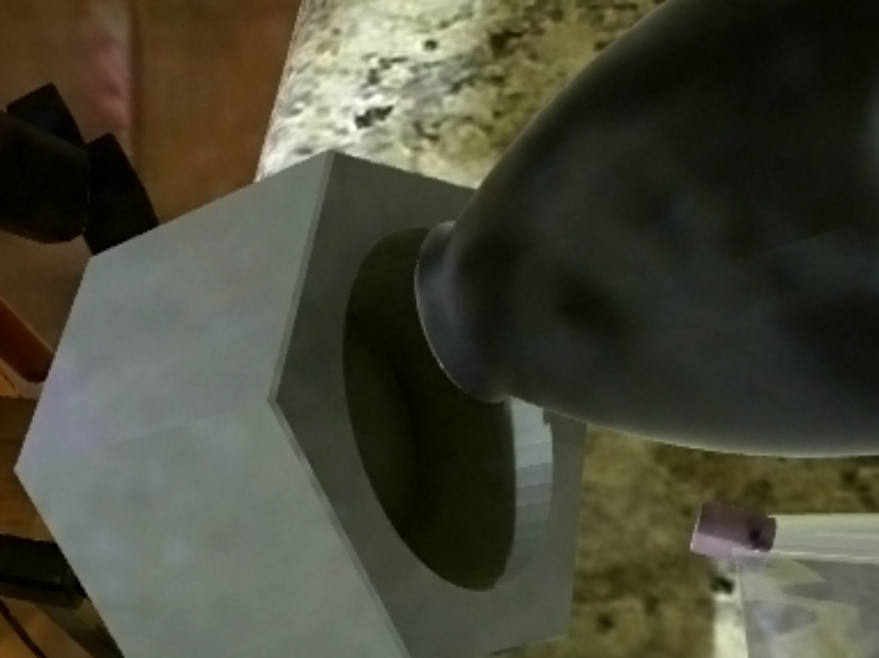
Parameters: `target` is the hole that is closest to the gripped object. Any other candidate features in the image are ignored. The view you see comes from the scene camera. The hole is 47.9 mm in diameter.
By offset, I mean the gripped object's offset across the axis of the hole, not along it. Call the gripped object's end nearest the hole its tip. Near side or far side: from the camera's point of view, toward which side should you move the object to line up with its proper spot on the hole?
Near side
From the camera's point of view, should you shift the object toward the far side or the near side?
The near side
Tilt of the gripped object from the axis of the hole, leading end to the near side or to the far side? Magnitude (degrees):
0°
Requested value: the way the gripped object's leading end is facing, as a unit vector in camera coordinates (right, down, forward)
[-0.68, 0.21, 0.71]
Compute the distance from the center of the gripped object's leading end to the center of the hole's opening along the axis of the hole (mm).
3 mm
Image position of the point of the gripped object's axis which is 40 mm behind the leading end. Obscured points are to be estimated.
(790, 210)
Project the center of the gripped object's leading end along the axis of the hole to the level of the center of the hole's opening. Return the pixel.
(447, 319)
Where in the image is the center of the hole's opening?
(458, 405)
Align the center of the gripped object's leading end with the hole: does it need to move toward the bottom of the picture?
Yes
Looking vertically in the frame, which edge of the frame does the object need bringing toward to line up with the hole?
The bottom edge
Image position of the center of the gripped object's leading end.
(465, 314)
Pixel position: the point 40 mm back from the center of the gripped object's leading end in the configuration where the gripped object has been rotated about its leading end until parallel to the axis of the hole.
(792, 216)
